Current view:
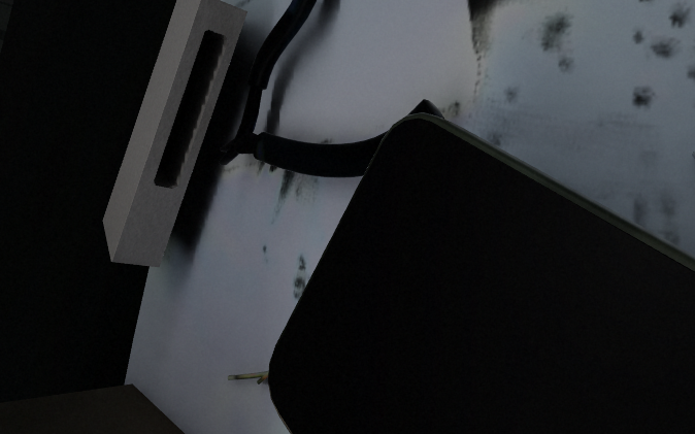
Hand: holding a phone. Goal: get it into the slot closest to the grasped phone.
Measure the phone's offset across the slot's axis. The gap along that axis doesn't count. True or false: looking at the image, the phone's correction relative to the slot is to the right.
False
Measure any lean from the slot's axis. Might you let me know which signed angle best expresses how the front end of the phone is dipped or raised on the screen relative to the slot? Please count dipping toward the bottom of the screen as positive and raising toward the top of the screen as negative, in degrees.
-12°
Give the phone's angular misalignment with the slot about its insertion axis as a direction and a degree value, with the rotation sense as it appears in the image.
clockwise 3 deg
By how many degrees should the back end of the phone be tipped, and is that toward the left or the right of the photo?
10°, toward the left.
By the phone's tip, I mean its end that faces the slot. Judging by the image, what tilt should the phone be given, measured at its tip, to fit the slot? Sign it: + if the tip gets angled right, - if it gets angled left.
10°
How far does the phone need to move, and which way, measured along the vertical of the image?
1.2 mm toward the top
